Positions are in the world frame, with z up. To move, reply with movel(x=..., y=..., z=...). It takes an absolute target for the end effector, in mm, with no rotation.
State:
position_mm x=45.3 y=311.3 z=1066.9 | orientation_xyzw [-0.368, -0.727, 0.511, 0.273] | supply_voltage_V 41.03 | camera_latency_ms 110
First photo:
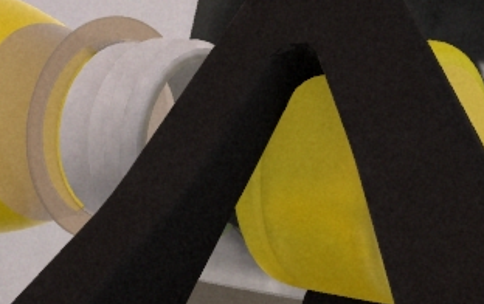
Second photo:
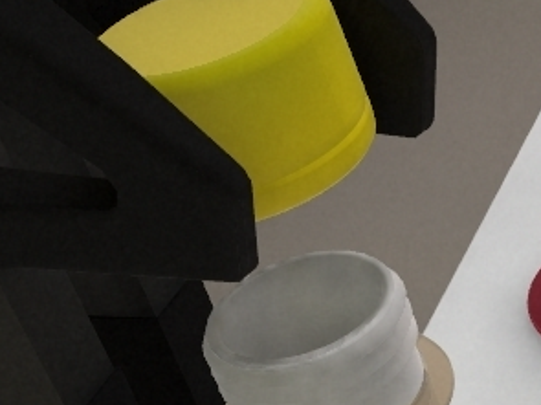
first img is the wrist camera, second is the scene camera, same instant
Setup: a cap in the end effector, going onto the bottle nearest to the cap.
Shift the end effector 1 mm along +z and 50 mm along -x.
movel(x=-4.7, y=311.3, z=1067.9)
